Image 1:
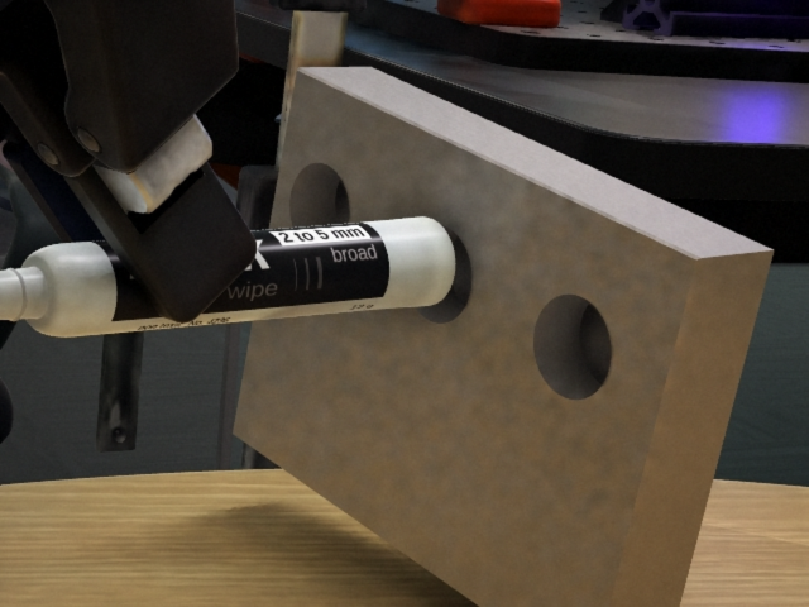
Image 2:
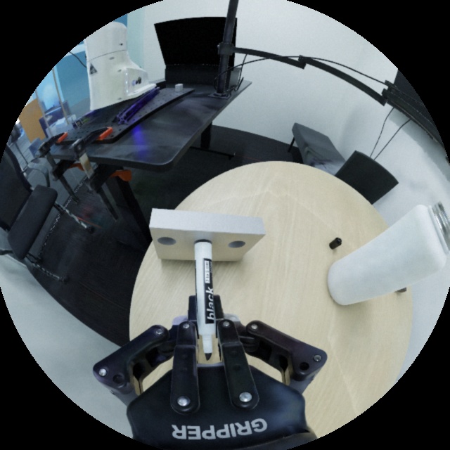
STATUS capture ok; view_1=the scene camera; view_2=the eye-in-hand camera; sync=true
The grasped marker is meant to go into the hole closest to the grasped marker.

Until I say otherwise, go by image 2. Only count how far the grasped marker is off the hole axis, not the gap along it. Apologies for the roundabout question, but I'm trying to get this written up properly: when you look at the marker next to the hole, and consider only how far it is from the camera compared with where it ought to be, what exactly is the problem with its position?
It's too close to the camera
